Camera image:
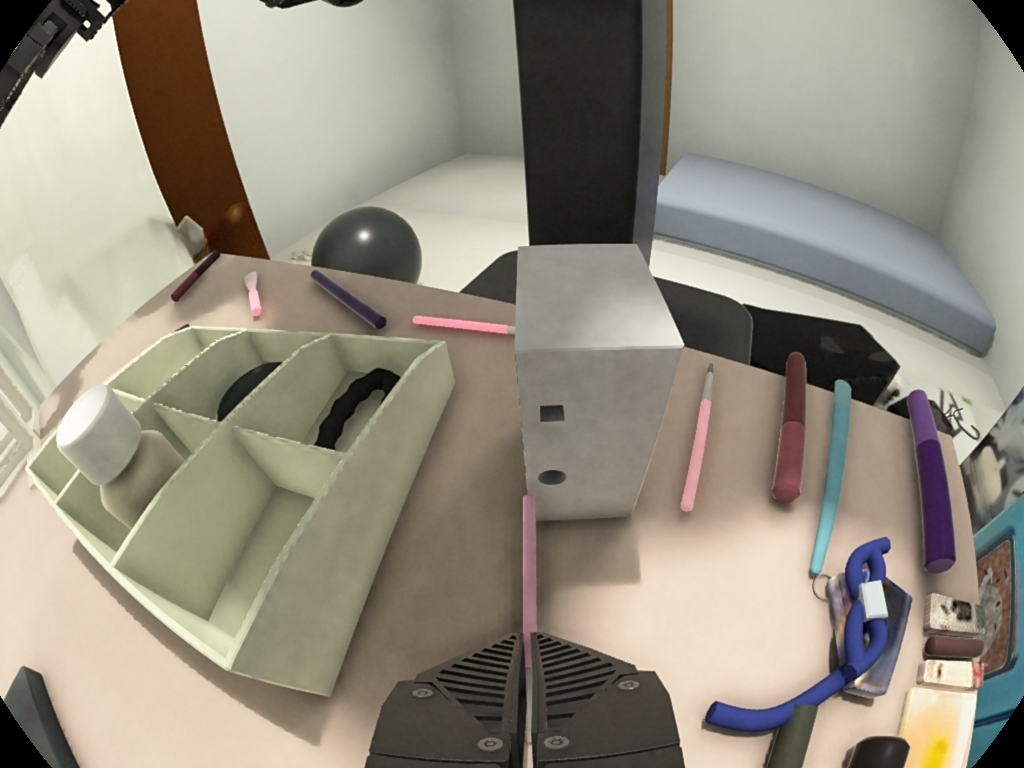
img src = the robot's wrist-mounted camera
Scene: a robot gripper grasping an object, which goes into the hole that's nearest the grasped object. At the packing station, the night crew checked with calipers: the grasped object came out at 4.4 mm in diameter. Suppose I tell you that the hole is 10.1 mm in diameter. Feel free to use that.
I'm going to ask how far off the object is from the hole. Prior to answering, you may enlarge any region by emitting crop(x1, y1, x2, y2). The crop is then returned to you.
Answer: crop(440, 420, 590, 570)
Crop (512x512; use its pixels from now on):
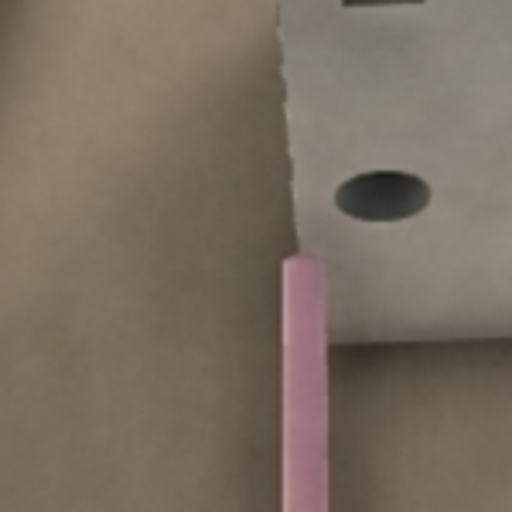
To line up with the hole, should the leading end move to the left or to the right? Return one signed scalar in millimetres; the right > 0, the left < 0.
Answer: 8.4
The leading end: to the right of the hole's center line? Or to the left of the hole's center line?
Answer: Left
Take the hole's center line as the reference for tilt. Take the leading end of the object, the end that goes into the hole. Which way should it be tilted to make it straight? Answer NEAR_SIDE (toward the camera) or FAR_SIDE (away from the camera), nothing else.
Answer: FAR_SIDE
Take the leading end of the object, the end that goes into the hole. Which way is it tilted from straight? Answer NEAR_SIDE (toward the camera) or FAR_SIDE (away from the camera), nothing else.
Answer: NEAR_SIDE
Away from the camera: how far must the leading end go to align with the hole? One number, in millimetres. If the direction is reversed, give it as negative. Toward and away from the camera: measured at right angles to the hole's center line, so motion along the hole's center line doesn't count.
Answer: -8.1
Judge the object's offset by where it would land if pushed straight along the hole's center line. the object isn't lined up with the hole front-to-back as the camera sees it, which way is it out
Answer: back, away from the camera
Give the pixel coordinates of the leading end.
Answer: [303, 256]
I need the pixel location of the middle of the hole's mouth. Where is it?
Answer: [383, 197]
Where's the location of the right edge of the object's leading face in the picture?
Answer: [324, 256]
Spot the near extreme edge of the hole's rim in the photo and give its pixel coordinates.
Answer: [383, 170]
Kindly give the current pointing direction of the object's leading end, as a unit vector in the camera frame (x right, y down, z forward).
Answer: [0.00, -0.86, 0.51]
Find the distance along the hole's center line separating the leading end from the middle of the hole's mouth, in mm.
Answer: 2.4
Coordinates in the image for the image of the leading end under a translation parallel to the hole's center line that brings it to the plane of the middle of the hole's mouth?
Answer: [303, 238]
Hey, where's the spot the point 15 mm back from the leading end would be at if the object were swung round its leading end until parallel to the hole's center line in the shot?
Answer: [303, 383]
